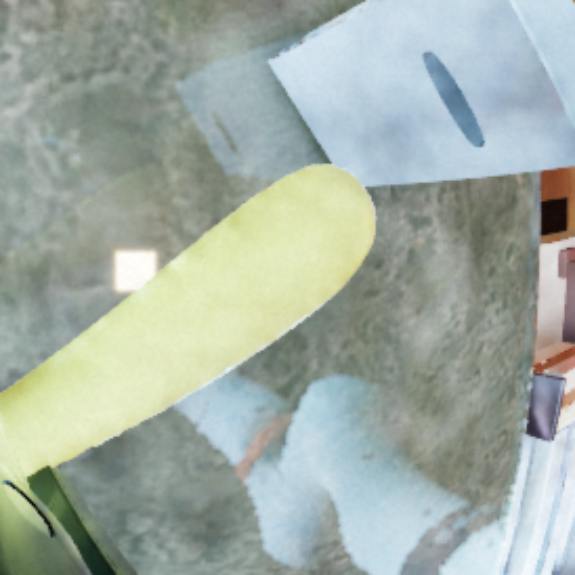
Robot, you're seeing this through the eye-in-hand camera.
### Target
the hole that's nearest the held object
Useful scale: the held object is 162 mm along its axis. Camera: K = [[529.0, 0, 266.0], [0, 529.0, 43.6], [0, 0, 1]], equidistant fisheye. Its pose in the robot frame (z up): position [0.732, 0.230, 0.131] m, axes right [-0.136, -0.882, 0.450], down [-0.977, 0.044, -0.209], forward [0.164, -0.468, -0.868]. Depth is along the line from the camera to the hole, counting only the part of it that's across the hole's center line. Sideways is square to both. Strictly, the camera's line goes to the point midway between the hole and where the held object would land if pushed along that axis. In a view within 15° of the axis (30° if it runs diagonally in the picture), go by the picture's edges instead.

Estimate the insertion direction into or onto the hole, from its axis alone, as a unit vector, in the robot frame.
[0.44, -0.90, 0.00]

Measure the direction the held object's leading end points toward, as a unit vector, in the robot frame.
[0.41, -0.91, -0.04]

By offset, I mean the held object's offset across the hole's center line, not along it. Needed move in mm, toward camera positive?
4.6 mm

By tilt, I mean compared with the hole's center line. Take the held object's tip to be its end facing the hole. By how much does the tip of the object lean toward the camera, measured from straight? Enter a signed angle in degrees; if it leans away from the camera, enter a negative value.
-3°

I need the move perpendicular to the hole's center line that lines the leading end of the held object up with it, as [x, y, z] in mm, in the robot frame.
[1.8, 0.9, 4.2]

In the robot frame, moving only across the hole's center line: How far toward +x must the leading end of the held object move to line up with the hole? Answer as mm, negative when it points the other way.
1.8
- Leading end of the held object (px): [363, 189]
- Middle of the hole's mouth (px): [454, 100]
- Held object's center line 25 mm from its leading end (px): [262, 277]
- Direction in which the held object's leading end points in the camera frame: [0.73, -0.44, 0.53]
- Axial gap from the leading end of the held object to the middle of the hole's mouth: 26.0 mm
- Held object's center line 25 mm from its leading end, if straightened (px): [261, 279]
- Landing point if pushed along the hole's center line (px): [444, 111]
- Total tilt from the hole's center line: 3 degrees
